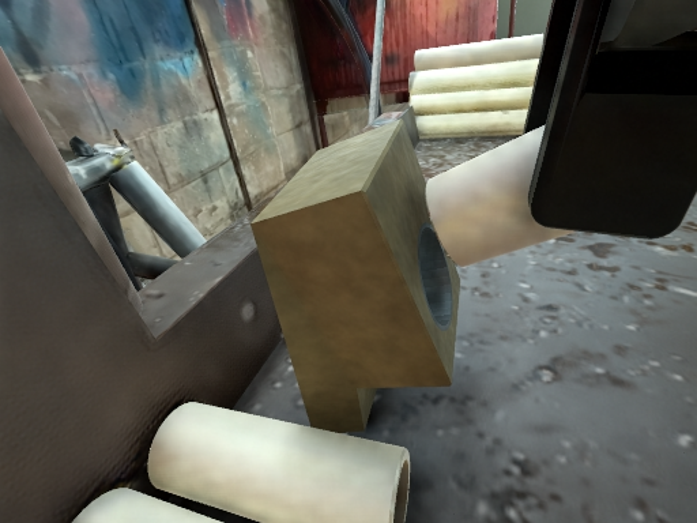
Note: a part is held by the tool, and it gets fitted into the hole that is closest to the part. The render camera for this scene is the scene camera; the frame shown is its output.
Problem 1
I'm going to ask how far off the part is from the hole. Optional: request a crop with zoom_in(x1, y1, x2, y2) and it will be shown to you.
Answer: zoom_in(310, 30, 640, 360)
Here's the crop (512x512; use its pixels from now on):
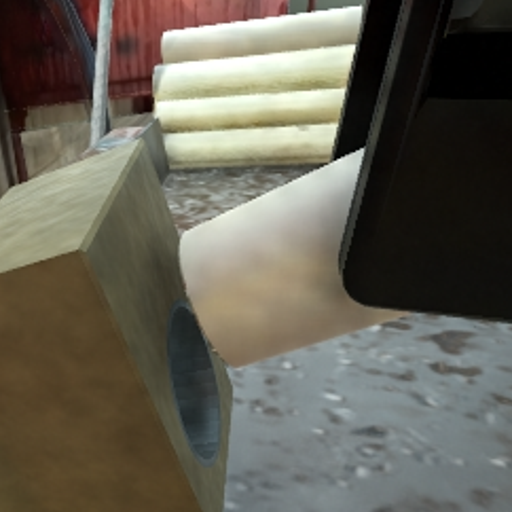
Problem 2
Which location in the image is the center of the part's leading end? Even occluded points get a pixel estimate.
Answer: [212, 299]
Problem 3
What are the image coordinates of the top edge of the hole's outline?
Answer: [181, 306]
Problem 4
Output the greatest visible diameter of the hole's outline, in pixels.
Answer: 155 px
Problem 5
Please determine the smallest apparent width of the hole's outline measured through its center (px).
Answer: 41 px
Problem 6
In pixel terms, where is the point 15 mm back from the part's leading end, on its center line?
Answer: [312, 260]
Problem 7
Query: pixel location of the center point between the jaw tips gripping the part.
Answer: [418, 259]
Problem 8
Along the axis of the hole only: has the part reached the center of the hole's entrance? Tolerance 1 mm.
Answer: No
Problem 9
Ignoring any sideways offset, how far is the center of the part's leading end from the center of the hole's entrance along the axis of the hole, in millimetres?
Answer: 6.3 mm
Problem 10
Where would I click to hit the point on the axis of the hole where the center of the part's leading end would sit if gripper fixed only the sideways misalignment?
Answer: [235, 375]
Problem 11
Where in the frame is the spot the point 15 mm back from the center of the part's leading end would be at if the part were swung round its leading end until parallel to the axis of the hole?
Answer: [318, 275]
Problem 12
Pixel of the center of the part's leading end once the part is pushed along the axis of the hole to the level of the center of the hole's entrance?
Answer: [172, 308]
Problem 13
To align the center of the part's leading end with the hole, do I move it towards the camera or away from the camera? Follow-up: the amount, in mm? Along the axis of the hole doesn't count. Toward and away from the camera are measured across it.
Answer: Away, 5.8 mm
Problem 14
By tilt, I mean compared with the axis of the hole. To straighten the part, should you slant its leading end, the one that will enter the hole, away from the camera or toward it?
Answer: toward
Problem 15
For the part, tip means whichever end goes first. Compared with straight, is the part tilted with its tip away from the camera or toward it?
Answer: It's tilted with its tip away from the camera.
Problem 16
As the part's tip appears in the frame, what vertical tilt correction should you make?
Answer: Tip tilted up
